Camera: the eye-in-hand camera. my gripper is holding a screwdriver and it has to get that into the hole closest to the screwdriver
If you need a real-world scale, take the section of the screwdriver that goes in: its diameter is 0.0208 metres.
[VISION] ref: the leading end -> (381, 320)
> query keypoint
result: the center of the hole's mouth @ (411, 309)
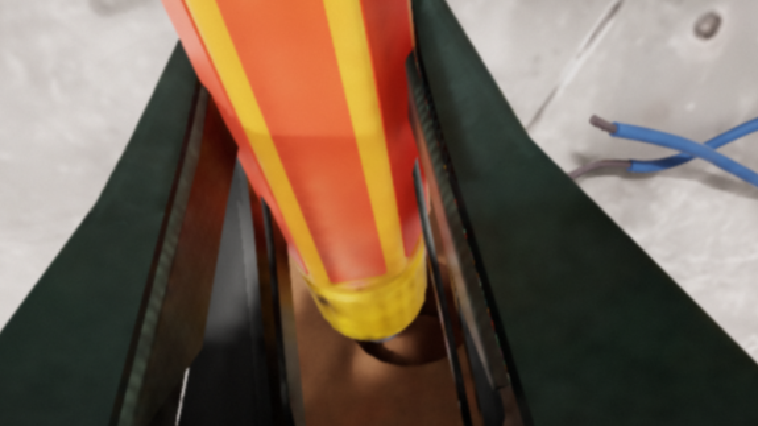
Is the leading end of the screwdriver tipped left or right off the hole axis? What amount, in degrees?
3° right
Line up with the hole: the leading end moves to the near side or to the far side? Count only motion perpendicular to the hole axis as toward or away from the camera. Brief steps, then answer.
Leading end at (381, 320), hole at (411, 309)
Gap along the axis ≈ 1.2 mm
Pushed straight in, it lands at (381, 323)
Its miss has a component of 10.0 px to the near side
Scale that way ≈ 4.04 px/mm
Offset = 10.0 / 4.04 = 2.5 mm
Final answer: far side
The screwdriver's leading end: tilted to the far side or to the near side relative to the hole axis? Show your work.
If it were straight, the screwdriver would be seen about 34° from end-on
It's seen about 24° from end-on
Its rear end leans 34 - 24 = 10° to the near side, so its leading end points to the far side
Final answer: far side
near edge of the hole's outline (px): (420, 365)
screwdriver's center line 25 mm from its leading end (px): (363, 262)
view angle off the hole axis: 35°
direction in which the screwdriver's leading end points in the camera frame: [0.07, 0.44, 0.89]
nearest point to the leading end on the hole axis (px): (411, 306)
